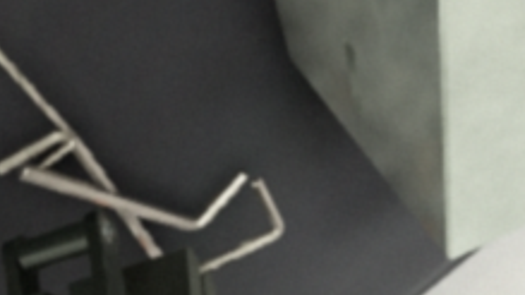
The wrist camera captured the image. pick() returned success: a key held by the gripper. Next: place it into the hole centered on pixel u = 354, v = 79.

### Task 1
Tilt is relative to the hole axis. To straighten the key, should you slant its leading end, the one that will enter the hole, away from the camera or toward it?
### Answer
away
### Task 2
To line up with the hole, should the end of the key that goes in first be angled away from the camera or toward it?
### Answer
away
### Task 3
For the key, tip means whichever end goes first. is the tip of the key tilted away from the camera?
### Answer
no
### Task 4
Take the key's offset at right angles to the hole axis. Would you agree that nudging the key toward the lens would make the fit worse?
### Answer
No
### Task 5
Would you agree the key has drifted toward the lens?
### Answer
No
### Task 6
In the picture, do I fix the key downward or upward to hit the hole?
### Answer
Fix it upward in the picture.
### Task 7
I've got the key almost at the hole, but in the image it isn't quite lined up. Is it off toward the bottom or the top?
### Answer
bottom
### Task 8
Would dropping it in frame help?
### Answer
No
